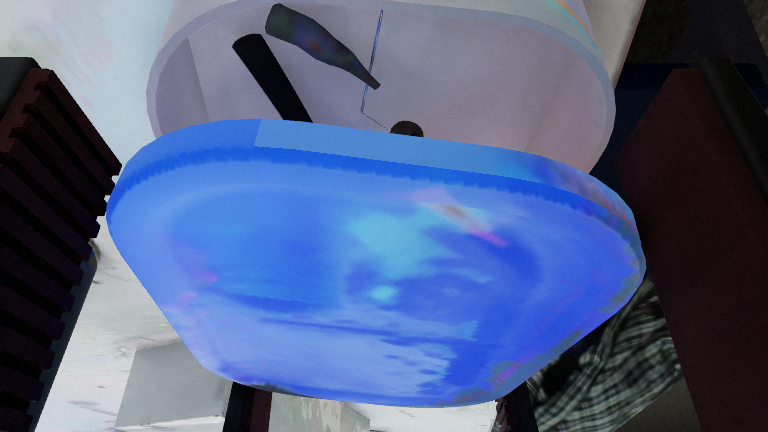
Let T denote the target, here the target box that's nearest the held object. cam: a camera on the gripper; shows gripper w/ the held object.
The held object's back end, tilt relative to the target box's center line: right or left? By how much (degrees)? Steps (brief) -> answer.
Leading end at [365, 316]
10 mm back along its center line: [361, 355]
If it were straight, that would be at [364, 355]
The difference has a component of 3.4 px left
At about 4.14 px/mm, that's 3.4 / 4.14 = 0.8 mm
Its back end leans asin(0.8 / 10) = 5° that way, so its leading end points right
So: 5 degrees left
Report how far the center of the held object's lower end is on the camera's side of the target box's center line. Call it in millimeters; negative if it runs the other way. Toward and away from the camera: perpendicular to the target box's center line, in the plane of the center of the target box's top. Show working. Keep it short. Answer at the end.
Leading end at [365, 316], target box at [370, 230]
Gap along the axis ≈ 20.4 mm
Pushed straight on, it lands at [366, 246]
Its miss has a component of 16.2 px farther from the camera
Scale that way ≈ 1.94 px/mm
Offset = 16.2 / 1.94 = 8.4 mm
So: -8.4
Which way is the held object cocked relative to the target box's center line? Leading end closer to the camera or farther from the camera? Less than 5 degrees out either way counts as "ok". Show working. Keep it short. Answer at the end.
If it were straight, the held object would be seen about 68° from end-on
It's seen about 68° from end-on
Its back end leans 68 - 68 = 0°
So: ok
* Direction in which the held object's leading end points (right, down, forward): [0.08, -0.83, 0.55]
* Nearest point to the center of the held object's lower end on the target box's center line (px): [369, 302]
